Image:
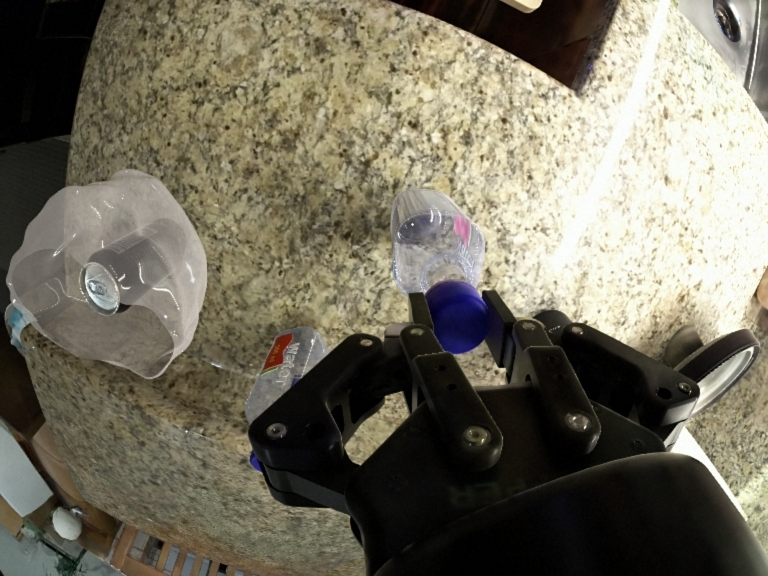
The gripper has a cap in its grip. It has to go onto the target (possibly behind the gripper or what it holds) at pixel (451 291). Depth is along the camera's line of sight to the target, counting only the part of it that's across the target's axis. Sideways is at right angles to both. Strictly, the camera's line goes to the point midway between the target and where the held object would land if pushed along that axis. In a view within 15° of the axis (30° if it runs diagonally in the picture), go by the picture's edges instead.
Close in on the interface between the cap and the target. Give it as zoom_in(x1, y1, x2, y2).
zoom_in(380, 250, 510, 380)
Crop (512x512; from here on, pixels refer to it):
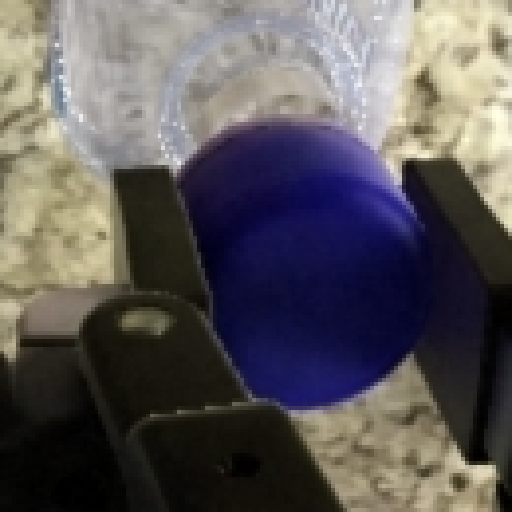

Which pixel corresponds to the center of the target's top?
(283, 165)

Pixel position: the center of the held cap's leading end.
(280, 228)

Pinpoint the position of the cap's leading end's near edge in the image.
(237, 121)

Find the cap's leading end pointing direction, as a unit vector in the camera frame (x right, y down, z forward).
[0.00, -0.35, 0.94]

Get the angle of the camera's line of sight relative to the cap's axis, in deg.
26°

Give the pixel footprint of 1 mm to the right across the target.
7.0

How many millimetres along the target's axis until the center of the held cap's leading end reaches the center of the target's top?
23.5 mm

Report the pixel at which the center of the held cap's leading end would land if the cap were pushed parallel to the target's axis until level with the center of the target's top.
(250, 149)

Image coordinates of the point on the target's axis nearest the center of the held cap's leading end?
(315, 244)

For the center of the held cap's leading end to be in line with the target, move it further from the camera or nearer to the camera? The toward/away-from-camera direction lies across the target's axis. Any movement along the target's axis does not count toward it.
further

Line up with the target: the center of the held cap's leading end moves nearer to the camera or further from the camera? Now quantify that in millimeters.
further, 4.2 mm

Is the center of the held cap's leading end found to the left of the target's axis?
yes

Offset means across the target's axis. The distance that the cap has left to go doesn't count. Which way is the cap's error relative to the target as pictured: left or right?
Left

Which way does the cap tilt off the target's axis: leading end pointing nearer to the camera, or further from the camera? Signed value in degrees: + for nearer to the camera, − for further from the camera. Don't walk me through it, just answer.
-4

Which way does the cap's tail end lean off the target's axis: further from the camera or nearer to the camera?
nearer
